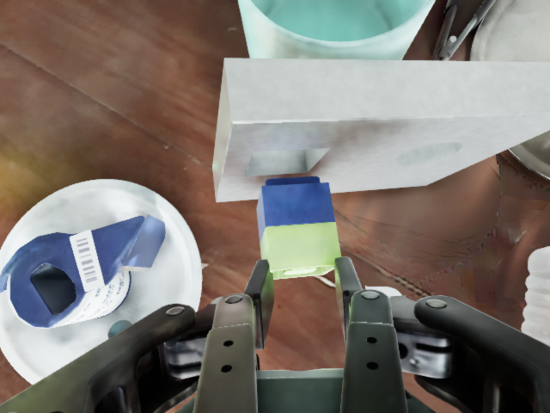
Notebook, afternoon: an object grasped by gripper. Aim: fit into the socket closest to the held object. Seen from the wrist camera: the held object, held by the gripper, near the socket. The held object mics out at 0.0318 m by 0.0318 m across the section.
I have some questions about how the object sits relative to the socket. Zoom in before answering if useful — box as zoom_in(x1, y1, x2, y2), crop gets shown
zoom_in(220, 120, 420, 320)
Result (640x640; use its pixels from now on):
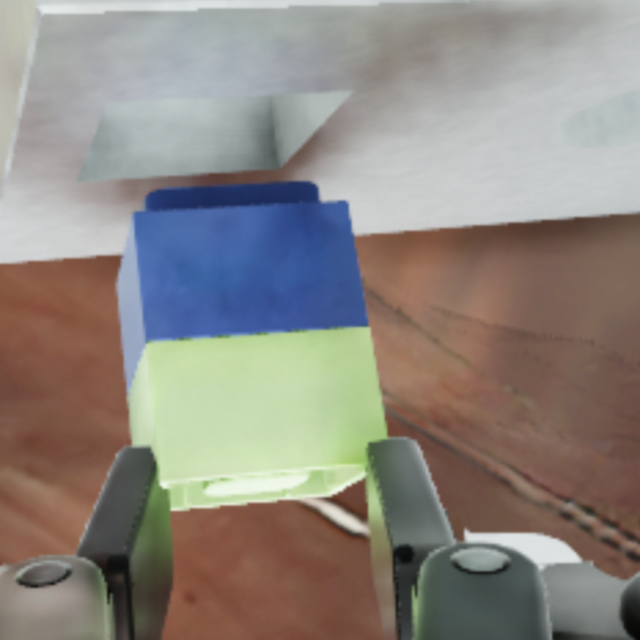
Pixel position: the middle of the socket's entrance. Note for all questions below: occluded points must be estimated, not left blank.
(204, 139)
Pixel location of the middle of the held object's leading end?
(220, 217)
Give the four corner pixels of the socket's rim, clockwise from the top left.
(107, 102), (354, 90), (280, 168), (75, 182)
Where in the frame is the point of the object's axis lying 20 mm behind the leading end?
(236, 338)
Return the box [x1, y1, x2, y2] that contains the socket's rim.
[75, 90, 354, 182]
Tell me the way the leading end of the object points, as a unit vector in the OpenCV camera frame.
[-0.11, -0.94, 0.31]
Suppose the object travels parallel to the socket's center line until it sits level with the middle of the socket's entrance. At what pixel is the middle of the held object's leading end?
(213, 166)
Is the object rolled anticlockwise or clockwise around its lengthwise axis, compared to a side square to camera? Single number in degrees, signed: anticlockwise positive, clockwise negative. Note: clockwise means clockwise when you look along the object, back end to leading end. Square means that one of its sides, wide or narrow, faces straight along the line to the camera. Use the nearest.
-12
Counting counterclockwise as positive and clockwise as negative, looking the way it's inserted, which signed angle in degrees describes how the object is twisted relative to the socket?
4°
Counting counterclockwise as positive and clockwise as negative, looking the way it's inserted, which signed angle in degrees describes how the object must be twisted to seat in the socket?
-4°
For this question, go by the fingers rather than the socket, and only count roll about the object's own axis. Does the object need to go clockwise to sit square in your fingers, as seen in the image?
No
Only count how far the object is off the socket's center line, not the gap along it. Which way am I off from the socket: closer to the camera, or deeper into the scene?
Deeper into the scene.
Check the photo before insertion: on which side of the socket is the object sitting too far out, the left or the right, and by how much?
The right, 1 mm
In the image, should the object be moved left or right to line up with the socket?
Left
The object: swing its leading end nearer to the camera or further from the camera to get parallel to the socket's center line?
nearer
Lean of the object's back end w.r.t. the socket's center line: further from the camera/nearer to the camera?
nearer
